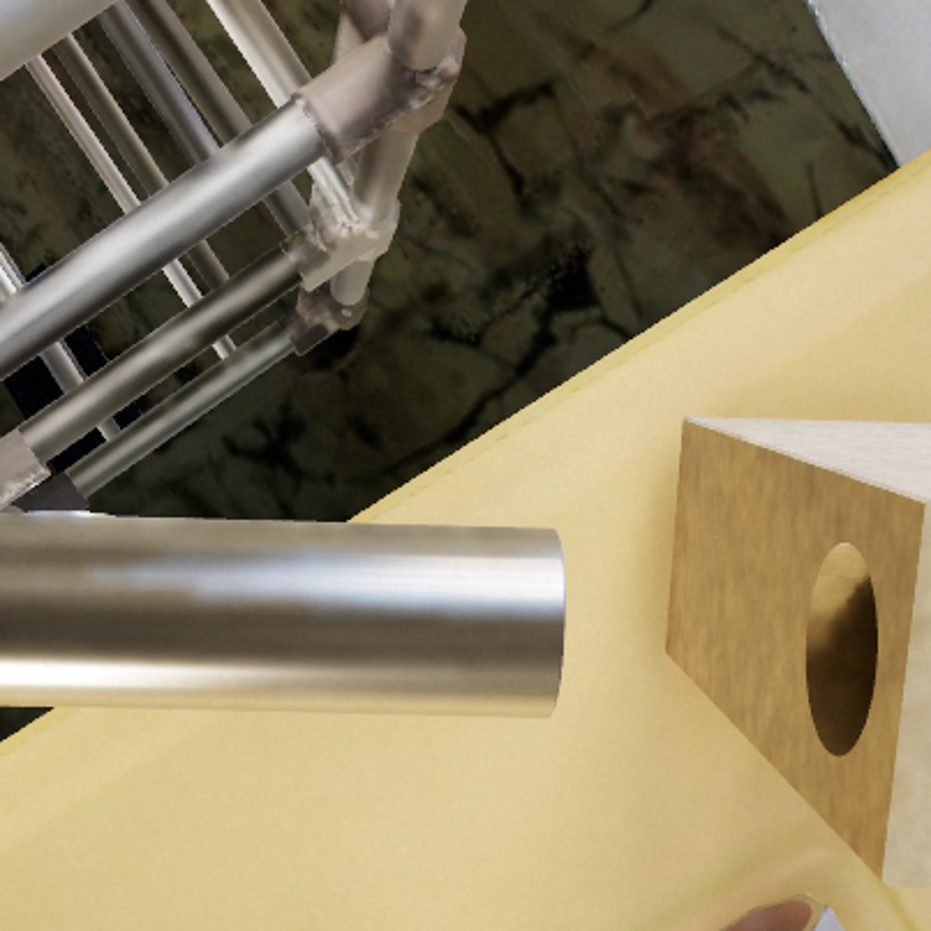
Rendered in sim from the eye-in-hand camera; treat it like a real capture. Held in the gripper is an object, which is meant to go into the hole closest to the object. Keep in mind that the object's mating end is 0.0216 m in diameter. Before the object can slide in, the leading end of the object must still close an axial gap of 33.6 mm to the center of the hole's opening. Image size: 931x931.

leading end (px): (552, 623)
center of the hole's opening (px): (839, 649)
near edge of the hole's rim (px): (877, 651)
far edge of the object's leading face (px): (541, 624)
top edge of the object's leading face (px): (555, 528)
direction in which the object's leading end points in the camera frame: [1.00, 0.02, 0.01]
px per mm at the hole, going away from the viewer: 2.9
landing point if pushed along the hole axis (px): (845, 630)
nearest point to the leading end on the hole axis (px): (549, 643)
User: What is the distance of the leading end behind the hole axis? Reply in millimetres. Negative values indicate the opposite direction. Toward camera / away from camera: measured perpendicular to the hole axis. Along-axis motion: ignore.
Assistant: -2.0
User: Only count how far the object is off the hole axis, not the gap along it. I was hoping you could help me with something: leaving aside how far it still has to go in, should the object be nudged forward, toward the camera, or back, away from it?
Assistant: back
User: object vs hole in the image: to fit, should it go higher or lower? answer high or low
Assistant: low
